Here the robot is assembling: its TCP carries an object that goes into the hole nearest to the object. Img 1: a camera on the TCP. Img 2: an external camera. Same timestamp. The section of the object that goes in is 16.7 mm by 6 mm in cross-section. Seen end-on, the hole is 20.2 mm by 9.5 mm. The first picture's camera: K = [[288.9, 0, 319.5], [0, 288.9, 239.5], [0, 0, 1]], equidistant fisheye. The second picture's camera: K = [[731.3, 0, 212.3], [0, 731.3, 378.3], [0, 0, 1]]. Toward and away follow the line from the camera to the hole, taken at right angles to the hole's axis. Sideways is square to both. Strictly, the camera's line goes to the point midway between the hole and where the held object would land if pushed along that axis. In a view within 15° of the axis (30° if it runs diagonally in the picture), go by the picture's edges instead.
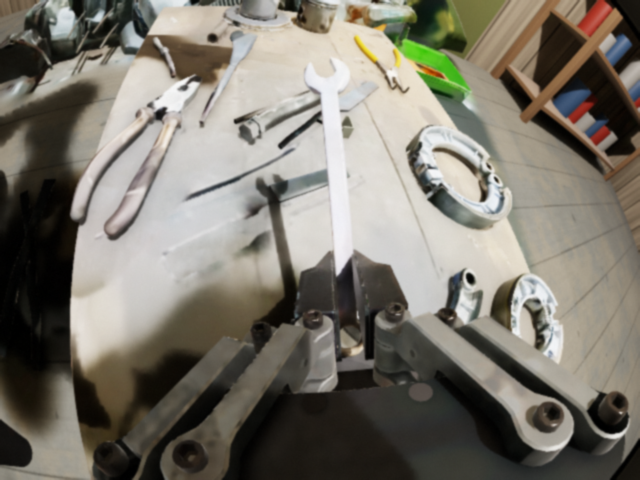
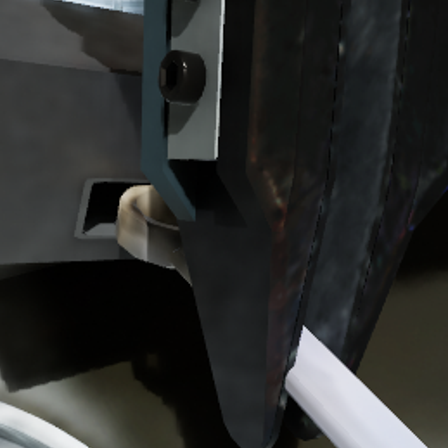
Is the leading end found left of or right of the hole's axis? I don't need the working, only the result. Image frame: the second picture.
Right
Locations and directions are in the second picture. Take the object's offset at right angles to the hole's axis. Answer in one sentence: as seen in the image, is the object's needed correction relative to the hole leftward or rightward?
Its needed correction is leftward.
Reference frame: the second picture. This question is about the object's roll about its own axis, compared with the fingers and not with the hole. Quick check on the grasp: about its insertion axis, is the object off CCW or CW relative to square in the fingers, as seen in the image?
CCW
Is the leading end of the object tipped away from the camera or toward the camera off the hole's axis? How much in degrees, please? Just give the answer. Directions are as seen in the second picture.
Away, 1°
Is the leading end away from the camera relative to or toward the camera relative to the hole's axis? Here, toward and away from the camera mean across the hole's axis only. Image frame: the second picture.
Toward
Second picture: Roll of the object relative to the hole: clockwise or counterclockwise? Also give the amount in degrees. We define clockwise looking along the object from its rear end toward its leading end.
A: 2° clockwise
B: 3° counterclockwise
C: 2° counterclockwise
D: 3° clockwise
B
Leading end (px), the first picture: (348, 354)
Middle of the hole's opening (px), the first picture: (348, 354)
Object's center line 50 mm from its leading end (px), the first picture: (342, 244)
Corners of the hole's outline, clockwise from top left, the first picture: (326, 352), (369, 349), (371, 355), (326, 359)
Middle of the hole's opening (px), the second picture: (143, 209)
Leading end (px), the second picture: (146, 200)
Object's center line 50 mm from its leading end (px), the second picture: (335, 396)
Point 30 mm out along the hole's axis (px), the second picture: (243, 315)
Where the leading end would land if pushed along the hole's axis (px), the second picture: (145, 199)
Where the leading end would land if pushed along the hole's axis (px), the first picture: (348, 355)
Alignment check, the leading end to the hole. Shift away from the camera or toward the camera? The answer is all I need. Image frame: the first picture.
Away
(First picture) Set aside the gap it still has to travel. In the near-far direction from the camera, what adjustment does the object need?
Move it farther from the camera.
